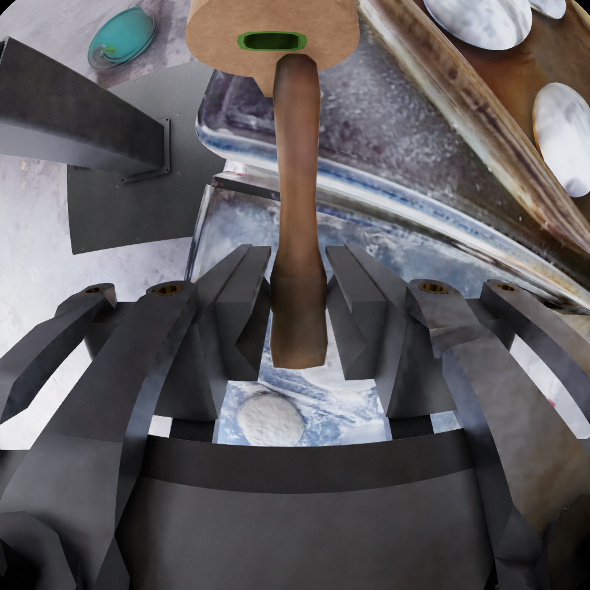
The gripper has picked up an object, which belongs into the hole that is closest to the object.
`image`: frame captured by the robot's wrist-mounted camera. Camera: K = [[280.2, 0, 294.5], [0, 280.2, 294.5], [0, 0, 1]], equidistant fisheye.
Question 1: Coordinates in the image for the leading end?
[296, 55]
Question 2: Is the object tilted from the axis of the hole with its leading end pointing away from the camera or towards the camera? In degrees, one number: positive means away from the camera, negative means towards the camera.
5
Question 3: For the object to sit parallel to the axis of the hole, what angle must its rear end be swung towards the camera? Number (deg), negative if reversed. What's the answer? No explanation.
-5
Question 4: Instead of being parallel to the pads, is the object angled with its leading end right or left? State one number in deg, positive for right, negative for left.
0
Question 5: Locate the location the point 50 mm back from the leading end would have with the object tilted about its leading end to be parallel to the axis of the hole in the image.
[297, 156]
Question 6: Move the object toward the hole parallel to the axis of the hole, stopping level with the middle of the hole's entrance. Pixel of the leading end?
[296, 39]
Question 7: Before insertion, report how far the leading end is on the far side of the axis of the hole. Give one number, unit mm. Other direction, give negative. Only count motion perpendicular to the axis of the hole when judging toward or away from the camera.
-1.2
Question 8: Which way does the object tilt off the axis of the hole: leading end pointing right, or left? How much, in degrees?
0°
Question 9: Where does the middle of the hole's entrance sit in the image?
[272, 41]
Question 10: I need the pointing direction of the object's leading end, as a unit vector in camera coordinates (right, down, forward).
[-0.01, -0.99, -0.17]
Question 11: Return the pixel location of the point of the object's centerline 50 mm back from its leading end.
[297, 153]
